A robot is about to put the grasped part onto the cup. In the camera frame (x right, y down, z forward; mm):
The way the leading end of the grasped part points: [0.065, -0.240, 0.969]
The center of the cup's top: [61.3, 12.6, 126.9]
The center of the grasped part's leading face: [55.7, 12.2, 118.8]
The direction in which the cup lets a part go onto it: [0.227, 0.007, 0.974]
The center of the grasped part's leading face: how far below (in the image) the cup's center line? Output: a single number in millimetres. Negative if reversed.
0
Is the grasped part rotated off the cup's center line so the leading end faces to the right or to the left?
left
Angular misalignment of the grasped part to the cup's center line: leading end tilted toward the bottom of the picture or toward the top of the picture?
up
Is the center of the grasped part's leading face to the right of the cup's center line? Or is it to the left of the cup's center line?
left
